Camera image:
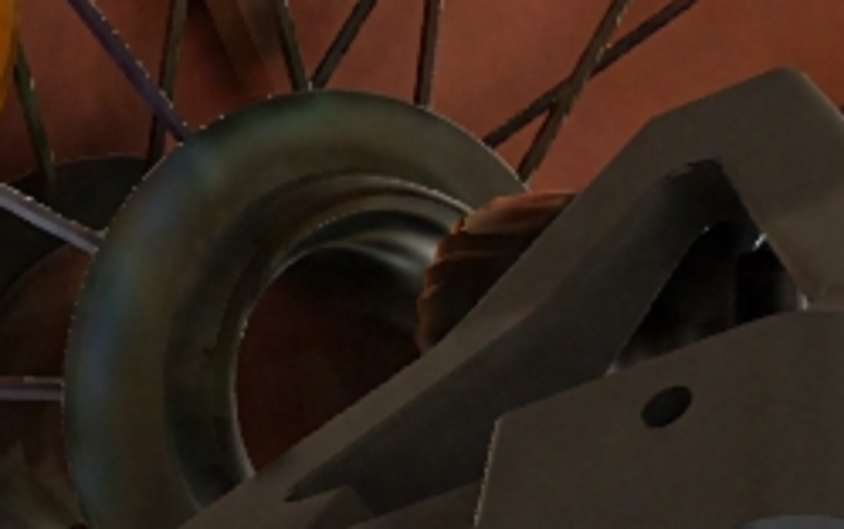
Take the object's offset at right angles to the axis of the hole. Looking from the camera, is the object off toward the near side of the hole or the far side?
Near side
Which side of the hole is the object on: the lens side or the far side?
the lens side
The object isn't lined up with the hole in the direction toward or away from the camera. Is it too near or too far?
Too near
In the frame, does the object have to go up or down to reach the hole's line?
It has to go down in the frame.
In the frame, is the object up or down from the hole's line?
It's up from the line in the frame.
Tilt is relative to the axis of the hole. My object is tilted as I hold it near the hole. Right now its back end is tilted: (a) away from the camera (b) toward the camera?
a
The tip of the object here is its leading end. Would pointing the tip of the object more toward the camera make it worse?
Yes
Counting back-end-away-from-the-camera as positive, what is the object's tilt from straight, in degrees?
16 degrees
